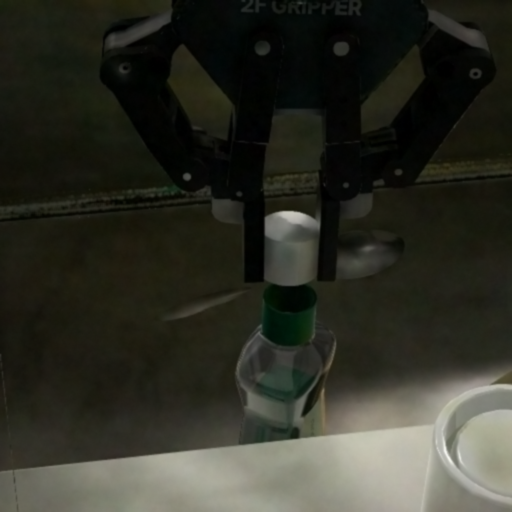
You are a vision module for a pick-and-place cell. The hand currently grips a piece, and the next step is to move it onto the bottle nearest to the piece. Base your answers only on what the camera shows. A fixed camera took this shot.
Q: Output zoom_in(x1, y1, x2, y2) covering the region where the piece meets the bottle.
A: zoom_in(210, 200, 350, 340)
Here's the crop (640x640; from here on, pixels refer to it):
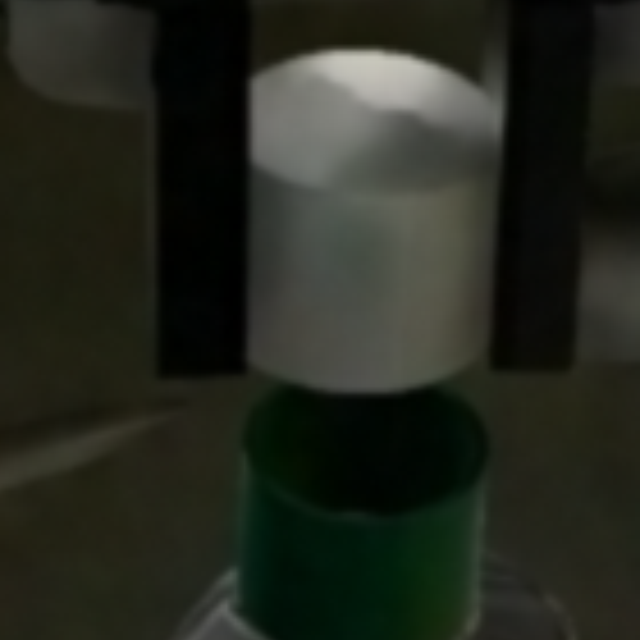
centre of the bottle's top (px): [365, 442]
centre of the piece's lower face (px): [354, 314]
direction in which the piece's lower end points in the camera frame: [-0.04, 0.83, 0.55]
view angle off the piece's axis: 56°
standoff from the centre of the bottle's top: 12 mm
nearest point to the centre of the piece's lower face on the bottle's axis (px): [372, 330]
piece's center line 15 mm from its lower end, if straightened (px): [362, 171]
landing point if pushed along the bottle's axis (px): [348, 427]

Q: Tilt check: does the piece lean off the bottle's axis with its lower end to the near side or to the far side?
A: near side

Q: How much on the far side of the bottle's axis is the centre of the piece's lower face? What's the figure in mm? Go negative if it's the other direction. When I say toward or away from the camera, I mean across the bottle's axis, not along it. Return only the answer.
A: 2

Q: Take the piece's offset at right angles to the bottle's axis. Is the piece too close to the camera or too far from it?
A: Too far

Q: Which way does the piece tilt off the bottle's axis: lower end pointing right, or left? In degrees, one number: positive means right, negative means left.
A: 0
